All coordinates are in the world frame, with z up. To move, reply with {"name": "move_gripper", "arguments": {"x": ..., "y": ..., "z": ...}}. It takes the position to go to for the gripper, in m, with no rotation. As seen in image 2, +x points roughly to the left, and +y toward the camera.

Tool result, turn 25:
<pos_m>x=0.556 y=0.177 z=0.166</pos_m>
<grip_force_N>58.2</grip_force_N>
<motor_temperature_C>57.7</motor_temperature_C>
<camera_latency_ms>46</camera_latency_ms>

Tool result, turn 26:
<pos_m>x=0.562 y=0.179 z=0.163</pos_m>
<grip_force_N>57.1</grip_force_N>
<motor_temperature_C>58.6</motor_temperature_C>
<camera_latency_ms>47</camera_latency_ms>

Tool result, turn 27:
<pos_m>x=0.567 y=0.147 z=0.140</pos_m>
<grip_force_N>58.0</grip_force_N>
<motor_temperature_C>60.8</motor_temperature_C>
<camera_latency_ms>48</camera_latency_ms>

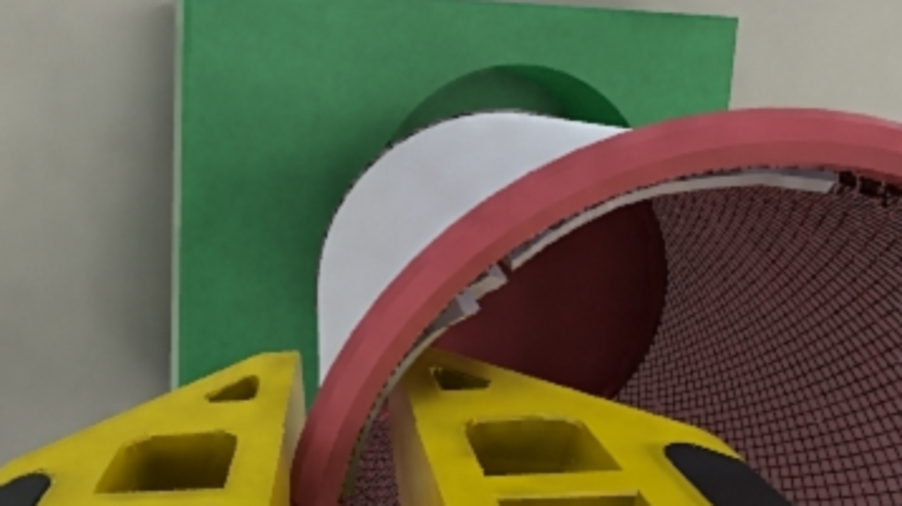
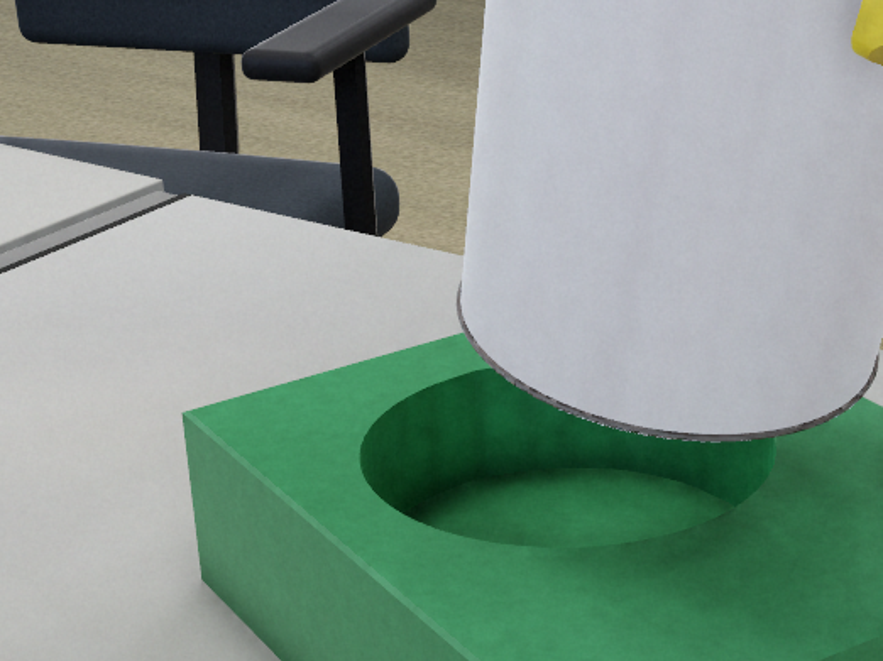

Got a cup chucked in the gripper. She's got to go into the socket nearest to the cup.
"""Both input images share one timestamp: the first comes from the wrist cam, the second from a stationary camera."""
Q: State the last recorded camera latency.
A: 48 ms

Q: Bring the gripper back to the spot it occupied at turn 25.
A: {"name": "move_gripper", "arguments": {"x": 0.556, "y": 0.177, "z": 0.166}}

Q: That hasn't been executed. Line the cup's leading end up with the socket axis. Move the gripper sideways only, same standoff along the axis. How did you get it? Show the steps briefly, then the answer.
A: Now at x=0.567 y=0.147 z=0.140
Move by x=0.018 y=-0.014 z=0.000
x: 0.567 + 0.018 = 0.585
y: 0.147 - 0.014 = 0.133
z: 0.140 + 0.000 = 0.140
=> {"name": "move_gripper", "arguments": {"x": 0.585, "y": 0.133, "z": 0.140}}
